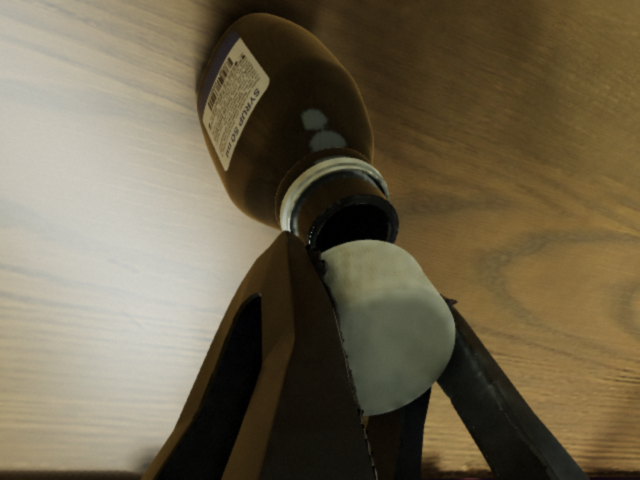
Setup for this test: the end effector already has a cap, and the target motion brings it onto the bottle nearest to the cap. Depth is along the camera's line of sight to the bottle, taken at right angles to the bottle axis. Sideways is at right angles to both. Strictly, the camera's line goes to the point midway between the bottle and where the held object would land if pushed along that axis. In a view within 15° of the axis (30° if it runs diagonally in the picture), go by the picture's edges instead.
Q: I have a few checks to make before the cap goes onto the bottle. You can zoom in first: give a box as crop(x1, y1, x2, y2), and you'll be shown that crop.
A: crop(130, 100, 470, 440)
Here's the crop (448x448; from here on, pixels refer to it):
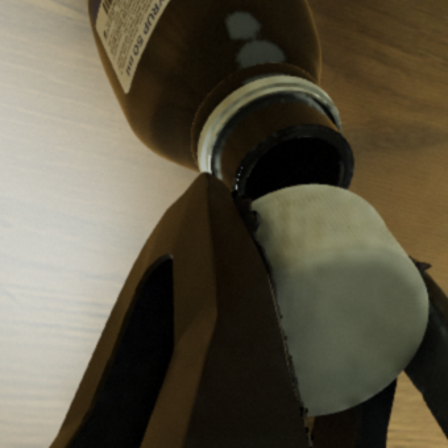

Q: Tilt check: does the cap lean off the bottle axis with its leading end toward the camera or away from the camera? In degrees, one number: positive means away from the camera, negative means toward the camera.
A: 8

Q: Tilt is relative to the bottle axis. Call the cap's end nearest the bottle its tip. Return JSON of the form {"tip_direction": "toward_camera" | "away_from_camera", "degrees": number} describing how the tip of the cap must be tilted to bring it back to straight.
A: {"tip_direction": "toward_camera", "degrees": 8}

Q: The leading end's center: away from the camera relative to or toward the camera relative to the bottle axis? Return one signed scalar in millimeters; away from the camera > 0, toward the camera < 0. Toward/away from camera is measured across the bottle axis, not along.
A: -12

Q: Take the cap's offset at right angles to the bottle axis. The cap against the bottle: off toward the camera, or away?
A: toward the camera

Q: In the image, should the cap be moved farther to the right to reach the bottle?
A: Yes

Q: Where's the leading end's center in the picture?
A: (295, 271)

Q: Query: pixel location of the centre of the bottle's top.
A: (294, 182)

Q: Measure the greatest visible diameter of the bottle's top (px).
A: 132 px

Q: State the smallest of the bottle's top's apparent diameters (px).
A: 98 px

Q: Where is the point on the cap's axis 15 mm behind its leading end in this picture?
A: (331, 334)

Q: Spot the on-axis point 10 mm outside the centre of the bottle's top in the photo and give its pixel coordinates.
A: (315, 214)

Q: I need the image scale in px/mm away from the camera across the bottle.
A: 4.1

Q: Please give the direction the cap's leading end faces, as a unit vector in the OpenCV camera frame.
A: [-0.27, -0.47, 0.84]

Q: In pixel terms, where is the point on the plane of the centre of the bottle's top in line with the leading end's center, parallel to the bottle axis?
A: (232, 159)

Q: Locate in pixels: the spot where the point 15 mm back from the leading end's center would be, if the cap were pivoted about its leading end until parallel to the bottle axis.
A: (336, 343)
